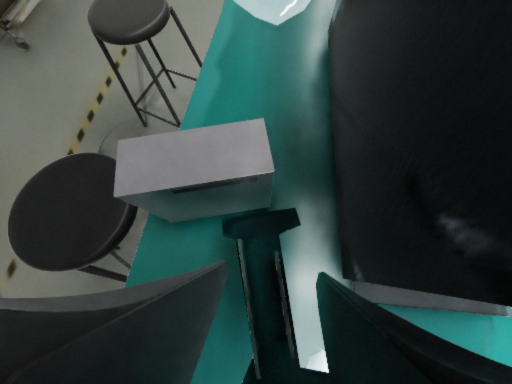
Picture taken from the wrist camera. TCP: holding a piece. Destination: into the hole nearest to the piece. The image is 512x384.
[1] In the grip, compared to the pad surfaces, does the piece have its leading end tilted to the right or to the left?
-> Left
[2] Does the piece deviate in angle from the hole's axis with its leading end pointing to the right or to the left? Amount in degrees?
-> 1° right
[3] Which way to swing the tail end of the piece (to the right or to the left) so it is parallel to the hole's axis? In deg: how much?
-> 1° right
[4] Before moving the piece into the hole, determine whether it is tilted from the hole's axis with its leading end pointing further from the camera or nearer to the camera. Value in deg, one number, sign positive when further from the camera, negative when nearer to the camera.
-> 6
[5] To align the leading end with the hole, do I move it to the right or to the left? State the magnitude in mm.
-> 24 mm left
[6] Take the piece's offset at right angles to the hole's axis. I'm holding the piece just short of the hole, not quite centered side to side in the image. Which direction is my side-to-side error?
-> Rightward.
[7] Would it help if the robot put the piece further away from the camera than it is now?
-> No
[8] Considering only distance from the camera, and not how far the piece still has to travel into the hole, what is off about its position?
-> It is too far from the camera
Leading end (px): x=258, y=212
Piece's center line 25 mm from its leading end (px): x=264, y=252
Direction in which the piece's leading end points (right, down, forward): [-0.15, -0.89, 0.43]
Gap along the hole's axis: 18 mm
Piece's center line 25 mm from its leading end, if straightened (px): x=264, y=252
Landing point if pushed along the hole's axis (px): x=253, y=186
